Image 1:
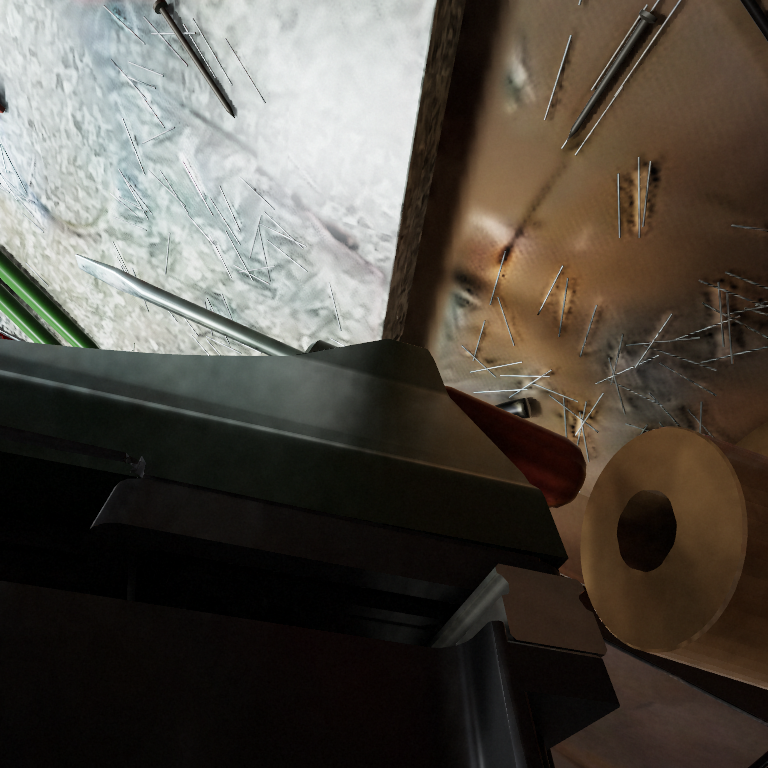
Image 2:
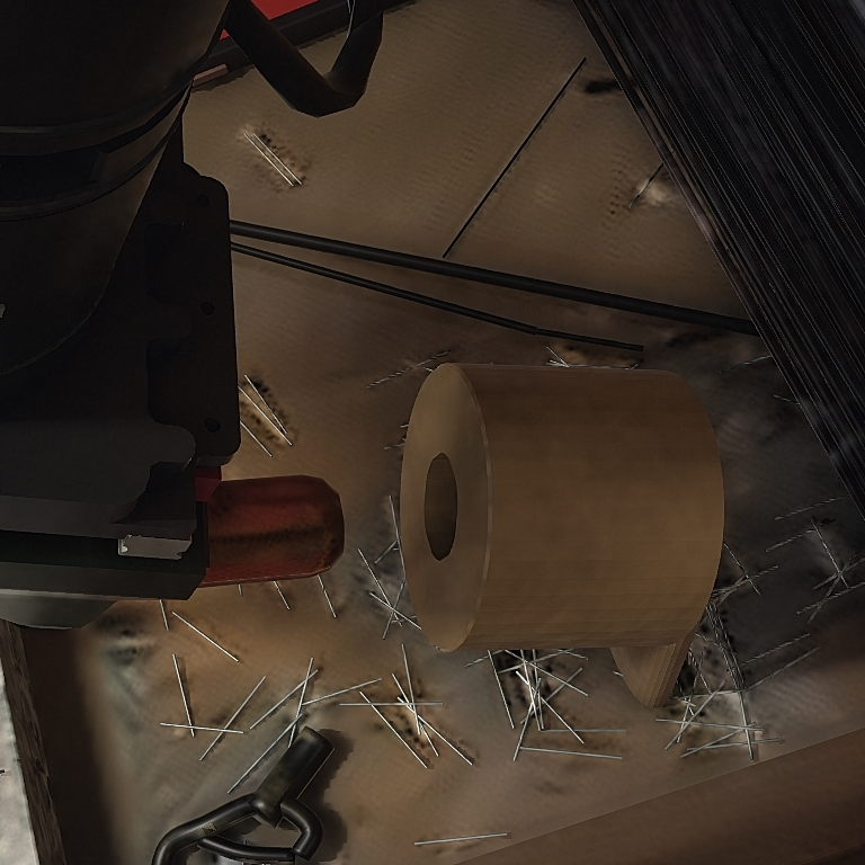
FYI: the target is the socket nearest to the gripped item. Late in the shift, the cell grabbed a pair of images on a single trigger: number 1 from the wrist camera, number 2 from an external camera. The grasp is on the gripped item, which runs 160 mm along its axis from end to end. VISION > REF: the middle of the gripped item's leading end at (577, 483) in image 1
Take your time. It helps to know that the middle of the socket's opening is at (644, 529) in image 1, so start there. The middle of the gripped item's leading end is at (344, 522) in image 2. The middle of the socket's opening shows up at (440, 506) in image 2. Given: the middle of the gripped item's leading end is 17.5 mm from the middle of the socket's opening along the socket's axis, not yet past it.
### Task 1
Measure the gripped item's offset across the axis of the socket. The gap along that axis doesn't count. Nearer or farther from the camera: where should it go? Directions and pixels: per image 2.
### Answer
nearer
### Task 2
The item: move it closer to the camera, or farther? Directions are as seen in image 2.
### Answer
Closer
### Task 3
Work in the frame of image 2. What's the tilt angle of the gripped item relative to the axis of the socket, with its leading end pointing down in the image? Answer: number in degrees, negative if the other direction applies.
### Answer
-5
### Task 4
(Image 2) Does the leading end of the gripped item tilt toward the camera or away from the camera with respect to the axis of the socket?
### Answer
toward
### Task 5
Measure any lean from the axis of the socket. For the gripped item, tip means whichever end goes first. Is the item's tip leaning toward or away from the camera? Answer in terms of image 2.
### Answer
It's leaning toward the camera.
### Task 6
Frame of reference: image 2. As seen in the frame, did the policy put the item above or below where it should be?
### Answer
Below
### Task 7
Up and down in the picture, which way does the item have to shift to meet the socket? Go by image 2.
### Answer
Up
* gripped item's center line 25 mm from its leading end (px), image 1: (493, 445)
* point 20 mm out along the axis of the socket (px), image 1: (575, 506)
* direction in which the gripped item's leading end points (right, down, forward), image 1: [0.91, 0.40, -0.08]
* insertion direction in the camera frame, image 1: [0.94, 0.32, 0.08]
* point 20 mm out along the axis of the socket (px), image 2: (343, 506)
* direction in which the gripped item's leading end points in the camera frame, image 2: [0.98, -0.08, 0.16]
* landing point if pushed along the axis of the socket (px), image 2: (427, 522)
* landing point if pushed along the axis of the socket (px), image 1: (634, 502)
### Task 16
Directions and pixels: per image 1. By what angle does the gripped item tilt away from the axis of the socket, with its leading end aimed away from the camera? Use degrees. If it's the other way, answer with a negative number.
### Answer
-8
